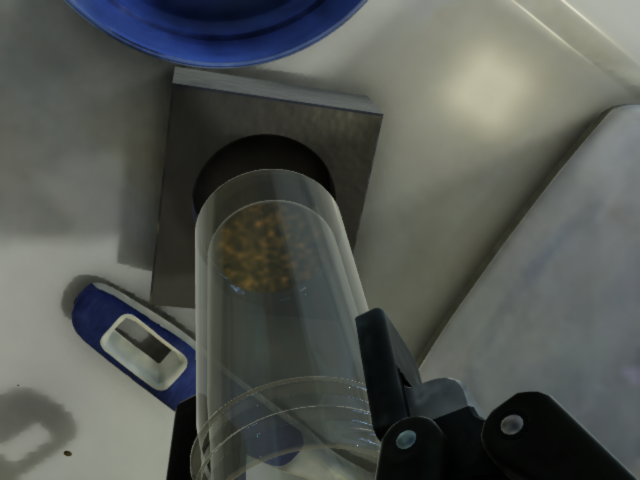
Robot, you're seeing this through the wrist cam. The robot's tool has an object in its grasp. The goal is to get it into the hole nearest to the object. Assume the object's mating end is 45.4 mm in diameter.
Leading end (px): (268, 229)
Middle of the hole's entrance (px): (264, 204)
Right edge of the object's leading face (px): (339, 215)
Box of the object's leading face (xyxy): [195, 166, 339, 285]
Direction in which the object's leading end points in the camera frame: [-0.14, -0.57, 0.81]
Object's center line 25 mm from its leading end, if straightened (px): (276, 264)
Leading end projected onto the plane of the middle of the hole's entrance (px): (265, 211)
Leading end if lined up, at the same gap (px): (268, 221)
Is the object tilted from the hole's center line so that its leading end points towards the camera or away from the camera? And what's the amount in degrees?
11° towards
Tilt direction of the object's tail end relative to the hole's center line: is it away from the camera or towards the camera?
Away
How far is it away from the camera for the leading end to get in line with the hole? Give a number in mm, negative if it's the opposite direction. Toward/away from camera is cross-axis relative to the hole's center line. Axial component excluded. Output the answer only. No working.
-2
